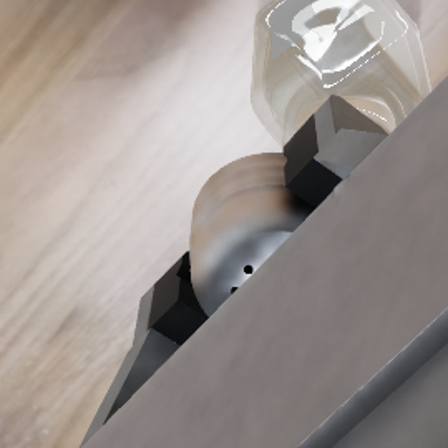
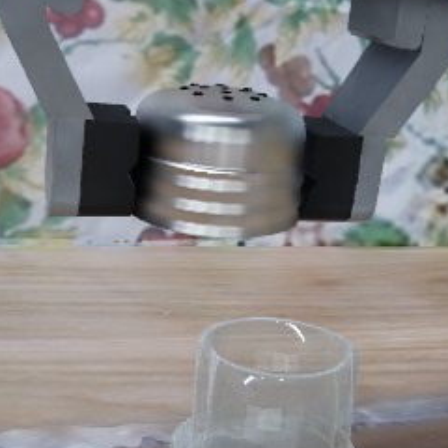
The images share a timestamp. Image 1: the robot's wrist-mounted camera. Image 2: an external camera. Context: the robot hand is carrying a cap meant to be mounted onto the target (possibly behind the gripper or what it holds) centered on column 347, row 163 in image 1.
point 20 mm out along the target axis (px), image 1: [351, 211]
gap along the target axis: 23.1 mm
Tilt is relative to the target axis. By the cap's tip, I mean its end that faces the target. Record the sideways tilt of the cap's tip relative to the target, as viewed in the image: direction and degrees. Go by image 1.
Left, 3°
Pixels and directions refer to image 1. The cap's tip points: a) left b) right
a
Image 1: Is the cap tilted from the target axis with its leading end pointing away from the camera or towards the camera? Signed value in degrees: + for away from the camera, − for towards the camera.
-3
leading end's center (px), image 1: [271, 221]
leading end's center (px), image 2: [211, 207]
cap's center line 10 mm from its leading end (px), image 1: [272, 252]
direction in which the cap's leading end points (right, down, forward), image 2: [-0.13, 0.94, 0.31]
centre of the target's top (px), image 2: [278, 346]
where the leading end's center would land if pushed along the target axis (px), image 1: [275, 165]
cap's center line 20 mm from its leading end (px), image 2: [222, 101]
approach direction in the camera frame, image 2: [-0.11, 0.97, 0.23]
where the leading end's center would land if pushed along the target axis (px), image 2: [203, 324]
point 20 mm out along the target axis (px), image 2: [289, 241]
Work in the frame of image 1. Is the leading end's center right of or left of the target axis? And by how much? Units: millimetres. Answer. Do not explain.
left, 16.5 mm
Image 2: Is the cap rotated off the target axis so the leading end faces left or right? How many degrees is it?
left, 1 degree
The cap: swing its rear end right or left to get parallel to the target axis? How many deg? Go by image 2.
left, 1 degree
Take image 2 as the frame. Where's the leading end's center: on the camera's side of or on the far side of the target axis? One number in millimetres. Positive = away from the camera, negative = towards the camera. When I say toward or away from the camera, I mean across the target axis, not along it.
7.8
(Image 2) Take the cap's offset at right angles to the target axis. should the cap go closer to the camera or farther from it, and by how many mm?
closer to the camera, 7.8 mm
